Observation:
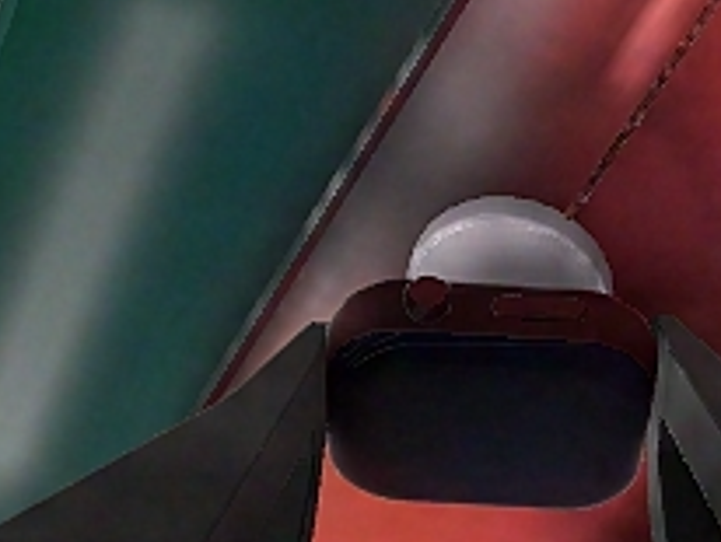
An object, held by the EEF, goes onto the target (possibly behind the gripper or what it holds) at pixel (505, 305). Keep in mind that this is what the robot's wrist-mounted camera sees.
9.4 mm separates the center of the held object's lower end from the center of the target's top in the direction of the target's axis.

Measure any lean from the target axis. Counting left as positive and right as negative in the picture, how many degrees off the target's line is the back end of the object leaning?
-9.5°
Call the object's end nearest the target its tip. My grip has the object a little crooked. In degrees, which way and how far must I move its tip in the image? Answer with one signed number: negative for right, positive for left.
-9.5°
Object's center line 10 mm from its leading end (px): (487, 423)
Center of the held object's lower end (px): (491, 359)
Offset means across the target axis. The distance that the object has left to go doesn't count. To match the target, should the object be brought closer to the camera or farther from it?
Closer
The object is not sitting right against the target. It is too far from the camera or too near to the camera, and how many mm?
Too far from the camera, by 1.7 mm.
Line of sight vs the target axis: 39.1°
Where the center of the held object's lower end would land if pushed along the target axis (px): (503, 315)
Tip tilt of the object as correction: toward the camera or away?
As correction, the tip should be tilted 12.6° away from the camera.
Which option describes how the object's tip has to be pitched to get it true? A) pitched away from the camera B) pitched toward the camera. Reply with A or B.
A
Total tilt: 15.7°
